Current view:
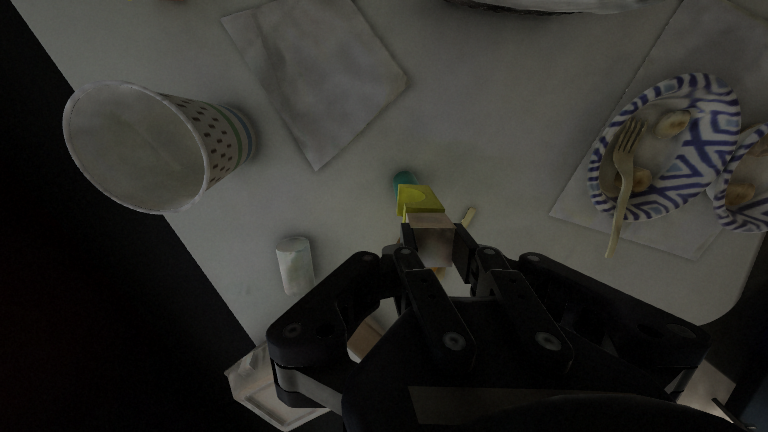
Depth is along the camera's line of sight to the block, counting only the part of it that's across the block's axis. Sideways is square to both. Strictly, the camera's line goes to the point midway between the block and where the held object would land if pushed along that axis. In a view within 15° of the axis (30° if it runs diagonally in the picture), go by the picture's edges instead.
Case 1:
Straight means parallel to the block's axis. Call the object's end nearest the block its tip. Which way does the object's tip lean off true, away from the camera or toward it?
Away

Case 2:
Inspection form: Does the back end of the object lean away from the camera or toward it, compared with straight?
The back end leans 4° toward the camera.

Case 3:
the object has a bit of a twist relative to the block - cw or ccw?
ccw

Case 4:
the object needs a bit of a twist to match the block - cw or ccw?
cw

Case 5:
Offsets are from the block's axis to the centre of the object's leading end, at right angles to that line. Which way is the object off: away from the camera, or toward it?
away

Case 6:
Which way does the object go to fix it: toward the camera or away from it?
Toward the camera, 1.5 mm.
